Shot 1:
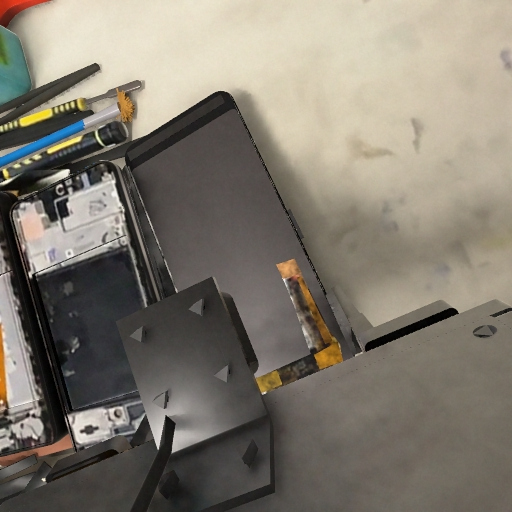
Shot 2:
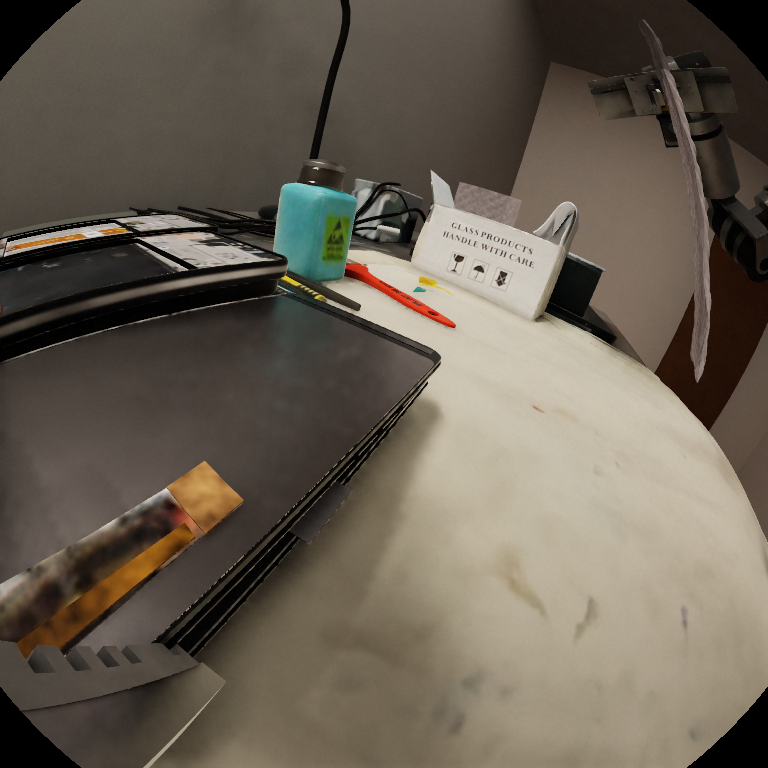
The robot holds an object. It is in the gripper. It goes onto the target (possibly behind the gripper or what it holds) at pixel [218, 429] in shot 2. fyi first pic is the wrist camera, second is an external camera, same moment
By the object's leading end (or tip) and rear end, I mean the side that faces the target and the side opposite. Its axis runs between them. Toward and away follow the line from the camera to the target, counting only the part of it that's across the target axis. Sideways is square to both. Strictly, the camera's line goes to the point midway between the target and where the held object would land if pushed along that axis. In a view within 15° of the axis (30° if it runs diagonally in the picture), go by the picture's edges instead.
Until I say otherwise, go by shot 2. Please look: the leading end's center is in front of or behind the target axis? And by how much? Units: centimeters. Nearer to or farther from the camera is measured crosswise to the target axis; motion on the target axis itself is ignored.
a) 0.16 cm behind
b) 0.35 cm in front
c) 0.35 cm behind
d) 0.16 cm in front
c
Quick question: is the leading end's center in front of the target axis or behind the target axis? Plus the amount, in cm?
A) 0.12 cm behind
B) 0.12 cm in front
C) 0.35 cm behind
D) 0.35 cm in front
C
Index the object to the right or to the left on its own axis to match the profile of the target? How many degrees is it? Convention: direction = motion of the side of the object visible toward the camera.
0 deg
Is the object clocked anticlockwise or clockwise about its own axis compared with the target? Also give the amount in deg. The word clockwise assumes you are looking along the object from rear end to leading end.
0 deg
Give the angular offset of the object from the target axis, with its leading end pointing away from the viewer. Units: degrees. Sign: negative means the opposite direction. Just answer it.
-3
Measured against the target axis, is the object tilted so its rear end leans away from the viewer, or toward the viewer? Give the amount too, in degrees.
3 deg away
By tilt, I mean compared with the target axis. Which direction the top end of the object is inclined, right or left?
It is inclined to the right.
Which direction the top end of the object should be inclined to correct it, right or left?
It should be inclined to the left.
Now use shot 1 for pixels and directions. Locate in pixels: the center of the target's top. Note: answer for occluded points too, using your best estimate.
[239, 247]
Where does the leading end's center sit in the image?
[227, 246]
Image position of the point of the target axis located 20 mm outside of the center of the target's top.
[227, 246]
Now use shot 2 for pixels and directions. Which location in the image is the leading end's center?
[215, 384]
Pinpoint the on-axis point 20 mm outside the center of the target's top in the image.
[217, 355]
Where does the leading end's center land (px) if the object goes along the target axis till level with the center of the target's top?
[216, 420]
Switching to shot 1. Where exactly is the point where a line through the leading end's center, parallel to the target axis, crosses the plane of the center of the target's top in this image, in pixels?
[233, 246]
